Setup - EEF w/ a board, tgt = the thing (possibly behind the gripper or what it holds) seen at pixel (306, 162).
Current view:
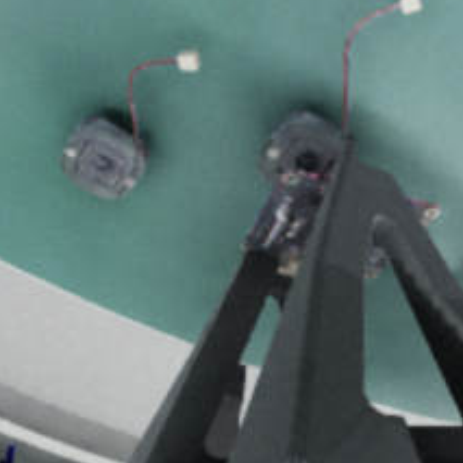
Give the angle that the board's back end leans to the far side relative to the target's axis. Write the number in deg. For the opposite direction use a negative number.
12
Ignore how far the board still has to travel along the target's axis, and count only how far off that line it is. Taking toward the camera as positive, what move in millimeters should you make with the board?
-2.2 mm
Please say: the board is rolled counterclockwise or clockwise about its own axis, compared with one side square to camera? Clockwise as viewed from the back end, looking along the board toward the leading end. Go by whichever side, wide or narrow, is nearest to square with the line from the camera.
Clockwise
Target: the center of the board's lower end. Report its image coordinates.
(335, 226)
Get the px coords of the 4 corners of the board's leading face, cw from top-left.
(286, 163), (441, 203), (372, 273), (241, 244)
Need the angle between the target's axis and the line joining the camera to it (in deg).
40°
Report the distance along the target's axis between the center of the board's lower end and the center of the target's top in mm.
27.2 mm
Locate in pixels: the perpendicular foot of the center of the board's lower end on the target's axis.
(304, 232)
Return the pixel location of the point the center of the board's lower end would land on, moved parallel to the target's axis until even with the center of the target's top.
(334, 156)
